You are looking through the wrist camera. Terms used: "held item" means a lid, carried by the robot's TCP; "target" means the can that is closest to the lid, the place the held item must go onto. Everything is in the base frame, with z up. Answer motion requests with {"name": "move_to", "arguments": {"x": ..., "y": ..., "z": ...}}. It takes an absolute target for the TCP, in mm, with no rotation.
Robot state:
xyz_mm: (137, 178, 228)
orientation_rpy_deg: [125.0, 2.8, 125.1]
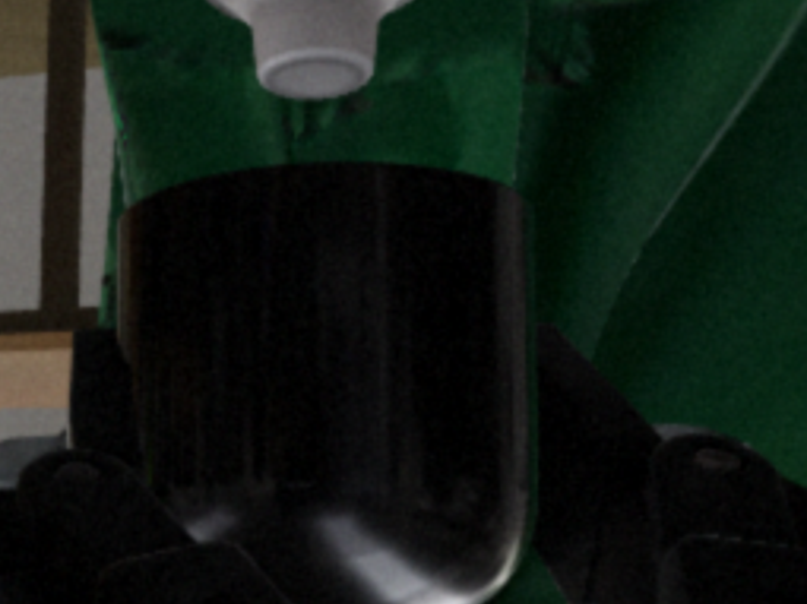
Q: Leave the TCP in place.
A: {"name": "move_to", "arguments": {"x": 137, "y": 178, "z": 228}}

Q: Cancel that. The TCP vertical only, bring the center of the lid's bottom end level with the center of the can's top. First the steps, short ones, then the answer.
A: Now at (137, 178, 228)
Move by (0, 0, -21)
x: 137 + 0 = 137
y: 178 + 0 = 178
z: 228 - 21 = 207
Answer: {"name": "move_to", "arguments": {"x": 137, "y": 178, "z": 207}}
